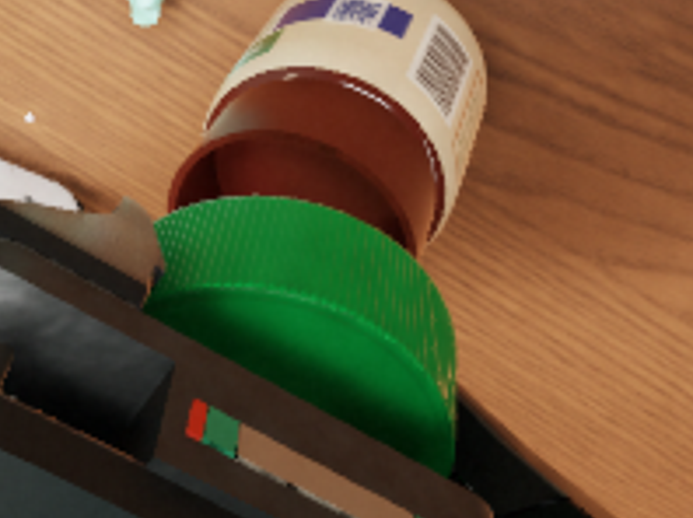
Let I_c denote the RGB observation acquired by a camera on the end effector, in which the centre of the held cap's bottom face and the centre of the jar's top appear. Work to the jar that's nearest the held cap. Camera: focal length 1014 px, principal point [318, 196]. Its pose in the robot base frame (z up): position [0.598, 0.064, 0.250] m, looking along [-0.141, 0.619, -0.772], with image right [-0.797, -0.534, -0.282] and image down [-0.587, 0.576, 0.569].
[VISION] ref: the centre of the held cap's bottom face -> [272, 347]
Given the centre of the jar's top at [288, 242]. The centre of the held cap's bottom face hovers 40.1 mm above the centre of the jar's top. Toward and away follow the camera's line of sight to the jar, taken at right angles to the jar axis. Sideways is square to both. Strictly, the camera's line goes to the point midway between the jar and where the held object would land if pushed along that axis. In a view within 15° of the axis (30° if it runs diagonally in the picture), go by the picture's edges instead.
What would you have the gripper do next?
Swing the held cap's back end 9° left and 7° farther from the camera, pivoting on its leading end. Shift the held cap 0.0064 m left and 0.0112 m farther from the camera. Then push it straight on.
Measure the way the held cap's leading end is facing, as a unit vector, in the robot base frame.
[0.12, 0.15, -0.98]
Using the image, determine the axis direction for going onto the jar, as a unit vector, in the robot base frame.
[0.00, 0.00, -1.00]
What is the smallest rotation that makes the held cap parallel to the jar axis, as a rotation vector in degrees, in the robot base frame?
[-9, 7, 0]
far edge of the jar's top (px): [250, 323]
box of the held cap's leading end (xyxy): [93, 195, 455, 473]
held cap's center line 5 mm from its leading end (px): [269, 365]
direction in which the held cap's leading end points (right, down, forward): [0.10, -0.54, 0.84]
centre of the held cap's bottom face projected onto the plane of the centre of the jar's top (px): [331, 220]
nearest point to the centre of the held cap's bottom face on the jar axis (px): [225, 367]
